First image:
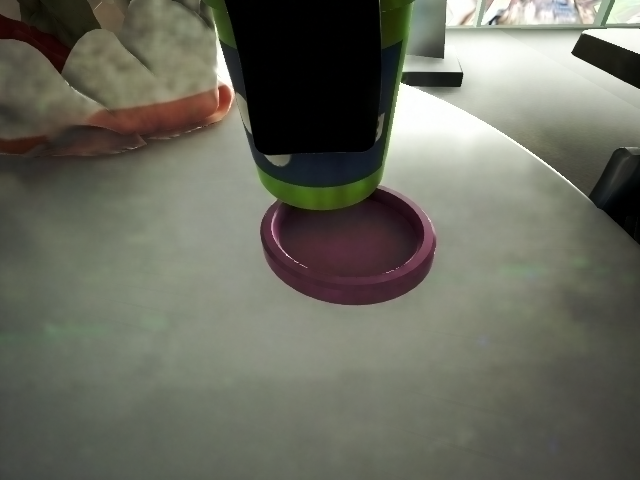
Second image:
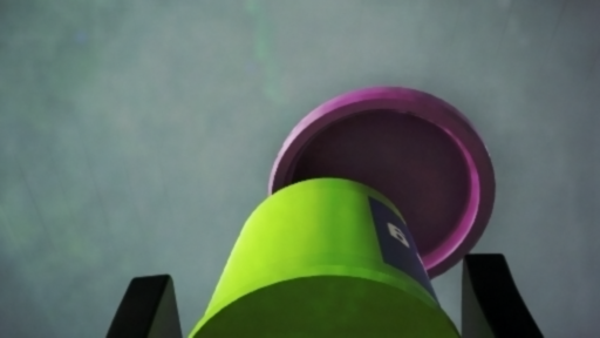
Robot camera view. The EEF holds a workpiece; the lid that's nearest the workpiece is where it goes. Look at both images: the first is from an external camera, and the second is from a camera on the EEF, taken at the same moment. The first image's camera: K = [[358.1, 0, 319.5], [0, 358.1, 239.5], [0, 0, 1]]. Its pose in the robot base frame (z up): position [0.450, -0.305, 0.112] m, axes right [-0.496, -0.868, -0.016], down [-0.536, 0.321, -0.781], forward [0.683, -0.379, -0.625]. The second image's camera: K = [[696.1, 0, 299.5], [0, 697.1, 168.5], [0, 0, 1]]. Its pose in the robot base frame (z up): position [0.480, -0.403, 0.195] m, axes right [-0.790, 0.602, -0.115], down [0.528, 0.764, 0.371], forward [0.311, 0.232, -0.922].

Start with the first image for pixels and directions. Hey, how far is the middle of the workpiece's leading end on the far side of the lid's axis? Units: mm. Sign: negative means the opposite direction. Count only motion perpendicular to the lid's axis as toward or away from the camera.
+12.3

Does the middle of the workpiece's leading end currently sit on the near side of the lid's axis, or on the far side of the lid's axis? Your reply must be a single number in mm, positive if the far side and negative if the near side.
+12.3

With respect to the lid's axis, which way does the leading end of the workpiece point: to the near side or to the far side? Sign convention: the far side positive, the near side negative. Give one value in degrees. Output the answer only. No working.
+6

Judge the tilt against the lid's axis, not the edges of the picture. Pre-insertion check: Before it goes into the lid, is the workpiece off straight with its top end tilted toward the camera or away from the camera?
Its top end is tilted 6° toward the camera.
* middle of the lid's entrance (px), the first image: (346, 222)
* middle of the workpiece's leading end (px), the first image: (320, 170)
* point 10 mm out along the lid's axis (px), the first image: (347, 191)
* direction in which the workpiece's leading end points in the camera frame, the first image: [0.03, 0.71, 0.70]
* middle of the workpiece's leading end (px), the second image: (323, 252)
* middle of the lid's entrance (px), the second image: (378, 199)
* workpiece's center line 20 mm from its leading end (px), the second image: (325, 302)
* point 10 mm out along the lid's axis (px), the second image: (378, 218)
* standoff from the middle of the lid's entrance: 9.6 mm
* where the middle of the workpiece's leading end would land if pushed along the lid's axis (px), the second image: (326, 232)
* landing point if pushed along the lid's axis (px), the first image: (320, 198)

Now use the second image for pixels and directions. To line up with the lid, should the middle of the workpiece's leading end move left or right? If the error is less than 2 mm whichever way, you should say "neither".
right

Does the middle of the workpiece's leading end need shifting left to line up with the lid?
no
